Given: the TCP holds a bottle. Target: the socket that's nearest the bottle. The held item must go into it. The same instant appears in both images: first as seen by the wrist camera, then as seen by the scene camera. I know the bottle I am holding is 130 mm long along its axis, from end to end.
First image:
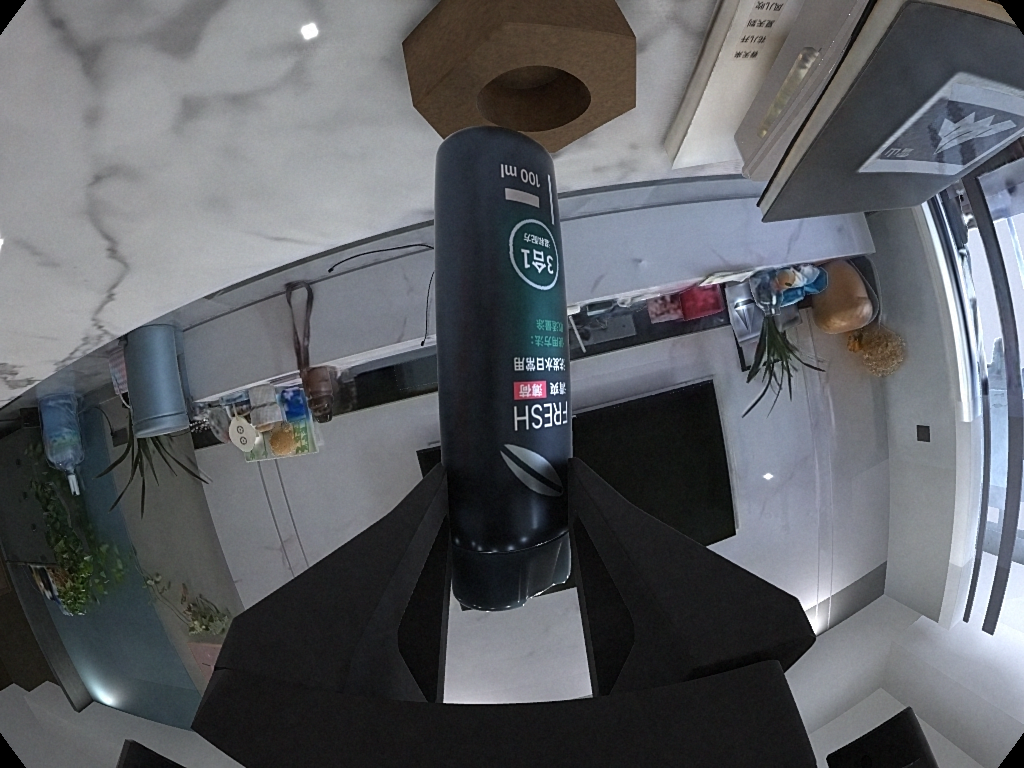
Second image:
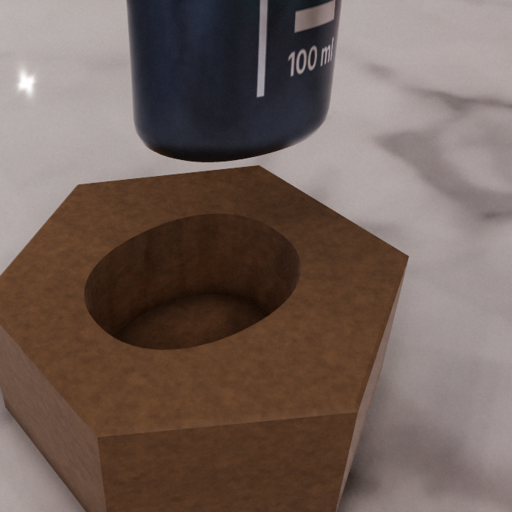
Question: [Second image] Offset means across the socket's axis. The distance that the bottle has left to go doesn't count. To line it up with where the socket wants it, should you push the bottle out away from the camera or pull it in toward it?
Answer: Pull in
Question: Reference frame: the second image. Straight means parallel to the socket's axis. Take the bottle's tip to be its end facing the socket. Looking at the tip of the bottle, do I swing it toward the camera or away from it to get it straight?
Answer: Away
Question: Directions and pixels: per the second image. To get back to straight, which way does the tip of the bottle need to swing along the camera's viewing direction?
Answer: Away from the camera
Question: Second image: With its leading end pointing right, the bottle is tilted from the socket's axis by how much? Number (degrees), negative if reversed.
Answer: -1.1
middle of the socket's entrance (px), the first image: (536, 102)
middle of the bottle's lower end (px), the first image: (496, 150)
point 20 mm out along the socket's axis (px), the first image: (551, 148)
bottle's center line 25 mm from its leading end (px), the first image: (499, 223)
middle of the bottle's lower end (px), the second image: (229, 134)
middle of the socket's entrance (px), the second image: (192, 275)
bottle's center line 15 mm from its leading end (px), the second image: (234, 53)
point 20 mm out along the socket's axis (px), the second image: (192, 188)
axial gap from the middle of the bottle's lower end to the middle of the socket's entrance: 20 mm
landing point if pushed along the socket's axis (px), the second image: (226, 220)
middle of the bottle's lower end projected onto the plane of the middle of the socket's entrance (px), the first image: (482, 102)
